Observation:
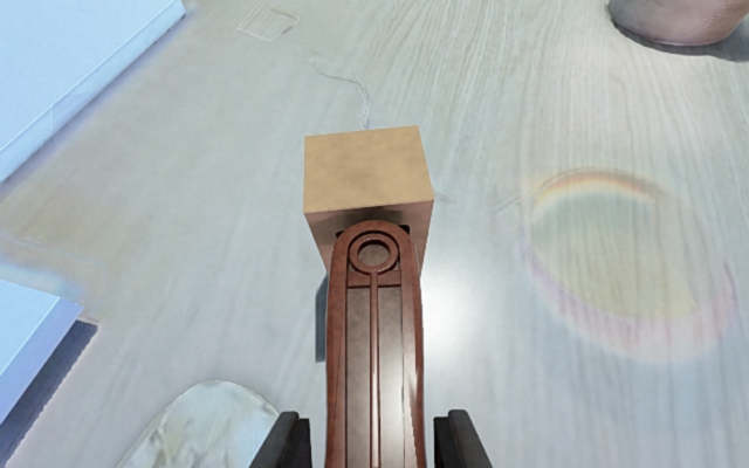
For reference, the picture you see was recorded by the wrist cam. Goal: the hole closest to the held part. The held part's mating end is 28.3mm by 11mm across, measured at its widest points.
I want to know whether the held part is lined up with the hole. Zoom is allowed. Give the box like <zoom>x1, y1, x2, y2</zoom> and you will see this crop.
<zoom>150, 88, 530, 468</zoom>
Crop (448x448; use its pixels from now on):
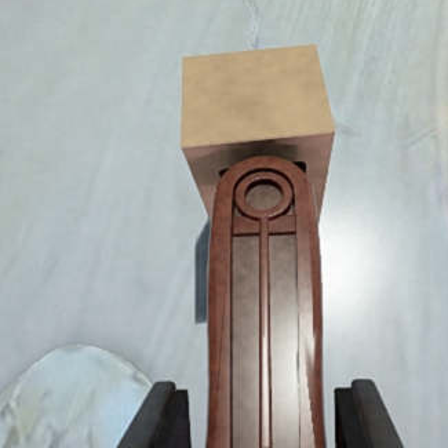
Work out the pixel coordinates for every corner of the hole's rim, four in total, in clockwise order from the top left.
(217, 169), (306, 160), (305, 178), (222, 187)
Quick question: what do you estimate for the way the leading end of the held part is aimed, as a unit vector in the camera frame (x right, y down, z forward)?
[-0.01, -0.78, 0.62]
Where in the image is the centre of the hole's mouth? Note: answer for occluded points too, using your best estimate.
(263, 174)
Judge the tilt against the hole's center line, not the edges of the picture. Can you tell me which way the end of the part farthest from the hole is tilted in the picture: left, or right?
Left
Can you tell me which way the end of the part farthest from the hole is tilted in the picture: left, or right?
Left
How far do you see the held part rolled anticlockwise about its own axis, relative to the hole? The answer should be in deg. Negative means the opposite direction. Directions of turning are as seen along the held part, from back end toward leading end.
0
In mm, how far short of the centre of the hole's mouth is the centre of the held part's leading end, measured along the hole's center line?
5 mm
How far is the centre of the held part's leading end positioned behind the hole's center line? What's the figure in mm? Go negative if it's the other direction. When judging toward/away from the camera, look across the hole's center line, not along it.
-14
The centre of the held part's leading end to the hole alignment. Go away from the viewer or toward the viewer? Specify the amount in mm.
Away, 14 mm
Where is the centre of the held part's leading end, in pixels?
(264, 164)
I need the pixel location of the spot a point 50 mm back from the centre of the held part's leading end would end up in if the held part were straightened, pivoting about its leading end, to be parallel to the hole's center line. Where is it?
(282, 339)
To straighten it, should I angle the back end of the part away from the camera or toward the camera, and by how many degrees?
Away from the camera, 8 degrees
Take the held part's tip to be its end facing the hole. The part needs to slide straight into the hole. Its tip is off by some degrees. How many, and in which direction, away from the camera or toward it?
8 degrees, away from the camera.
